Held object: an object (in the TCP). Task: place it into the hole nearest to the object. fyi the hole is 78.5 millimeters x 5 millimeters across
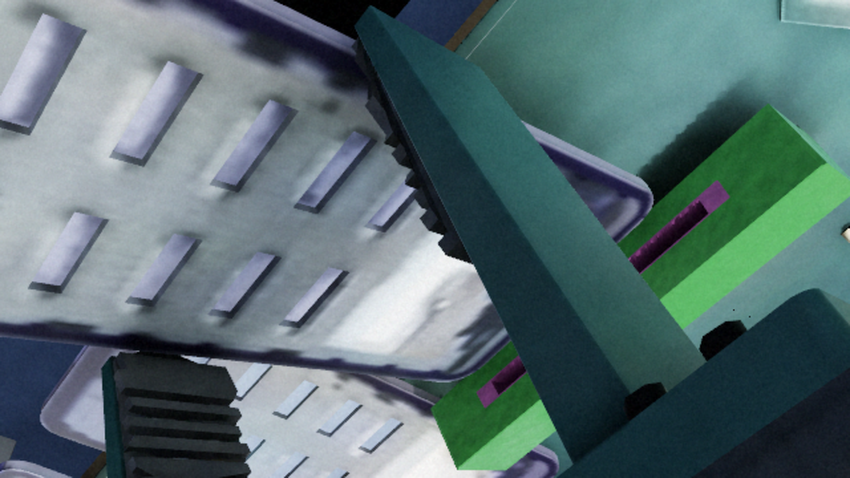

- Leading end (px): (554, 294)
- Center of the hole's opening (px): (590, 304)
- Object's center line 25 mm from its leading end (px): (492, 278)
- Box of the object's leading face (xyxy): [469, 202, 653, 374]
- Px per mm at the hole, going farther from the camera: 3.2
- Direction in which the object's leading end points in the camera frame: [0.70, 0.20, 0.69]
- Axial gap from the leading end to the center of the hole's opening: 12.9 mm
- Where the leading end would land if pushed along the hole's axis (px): (582, 301)

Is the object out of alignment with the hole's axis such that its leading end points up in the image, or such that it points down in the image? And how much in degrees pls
0°

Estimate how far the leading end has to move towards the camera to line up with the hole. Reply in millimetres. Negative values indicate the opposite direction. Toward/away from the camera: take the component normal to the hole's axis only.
+2.9

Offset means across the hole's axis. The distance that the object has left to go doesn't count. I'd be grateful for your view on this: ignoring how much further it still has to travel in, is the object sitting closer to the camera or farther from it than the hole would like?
farther

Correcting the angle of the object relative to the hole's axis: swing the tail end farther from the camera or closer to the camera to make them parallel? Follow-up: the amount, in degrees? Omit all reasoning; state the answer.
0°

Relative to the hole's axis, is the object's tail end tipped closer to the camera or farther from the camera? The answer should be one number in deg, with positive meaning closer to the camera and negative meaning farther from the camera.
0

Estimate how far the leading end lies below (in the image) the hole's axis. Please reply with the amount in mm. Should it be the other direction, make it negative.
-0.1
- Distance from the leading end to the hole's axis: 2.9 mm
